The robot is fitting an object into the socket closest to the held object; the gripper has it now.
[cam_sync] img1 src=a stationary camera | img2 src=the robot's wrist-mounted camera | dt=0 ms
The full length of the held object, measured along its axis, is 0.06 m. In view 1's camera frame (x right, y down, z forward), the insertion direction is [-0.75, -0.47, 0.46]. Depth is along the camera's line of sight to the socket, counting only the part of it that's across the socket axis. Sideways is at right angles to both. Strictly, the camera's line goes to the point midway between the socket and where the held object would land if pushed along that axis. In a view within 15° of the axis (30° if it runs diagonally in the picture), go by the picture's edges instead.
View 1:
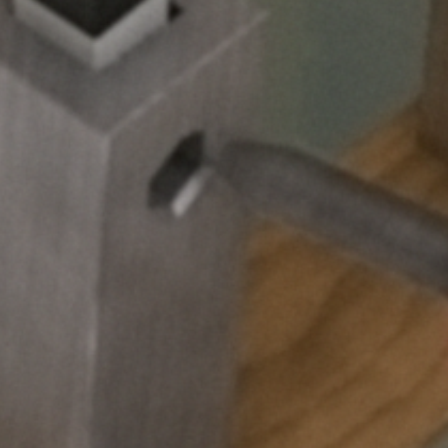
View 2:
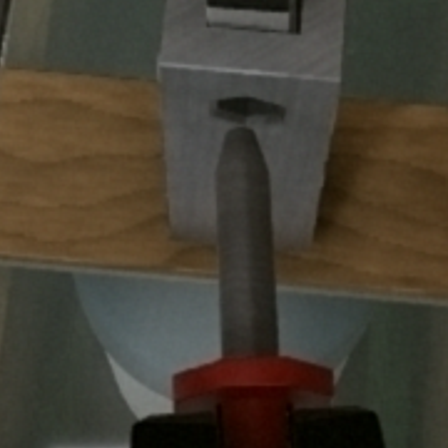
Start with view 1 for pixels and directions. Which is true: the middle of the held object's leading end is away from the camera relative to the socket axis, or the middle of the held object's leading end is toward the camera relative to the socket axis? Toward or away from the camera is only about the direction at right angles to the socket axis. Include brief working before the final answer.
View 1: leading end at (224, 156), socket at (181, 175)
View 2: leading end at (239, 131), socket at (247, 110)
Let g be the gap along the axis, d the offset away from view 1's camera, and s the offset downward in view 1
s ≈ -3.2 mm
In view 1 it looks 2.1 mm out along the axis: 0.9 g + 0.43 d = 2.1
In view 2 it looks -0.6 mm across the axis (right is positive): 0.61 d - 0.79 s = -0.6
Solving: g = 4.8 mm, d = -5.1 mm
Answer: toward
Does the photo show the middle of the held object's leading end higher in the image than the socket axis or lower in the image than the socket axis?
higher
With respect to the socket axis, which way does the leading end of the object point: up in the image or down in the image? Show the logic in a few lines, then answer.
Leading end at (224, 156)
20 mm back along its center line: (435, 252)
If it were straight, that would be at (415, 284)
The difference has a component of 37.5 px up in the image
At about 12.64 px/mm, that's 37.5 / 12.64 = 3.0 mm
Its tail end leans asin(3.0 / 20) = 9° that way, so its leading end points down in the image
Answer: down
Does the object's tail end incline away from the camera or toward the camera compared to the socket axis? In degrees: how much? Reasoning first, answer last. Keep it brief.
If it were straight, the object would be seen about 65° from end-on
It's seen about 66° from end-on
Its tail end leans 66 - 65 = 1° away from the camera, so its leading end points toward the camera
Answer: away, 1°
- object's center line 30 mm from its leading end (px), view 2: (252, 409)
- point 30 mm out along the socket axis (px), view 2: (222, 379)
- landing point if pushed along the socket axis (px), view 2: (243, 91)
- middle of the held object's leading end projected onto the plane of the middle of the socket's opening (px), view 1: (180, 127)
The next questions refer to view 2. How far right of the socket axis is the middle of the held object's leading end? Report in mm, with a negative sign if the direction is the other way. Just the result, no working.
-0.6
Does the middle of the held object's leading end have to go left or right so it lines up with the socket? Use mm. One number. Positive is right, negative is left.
0.6
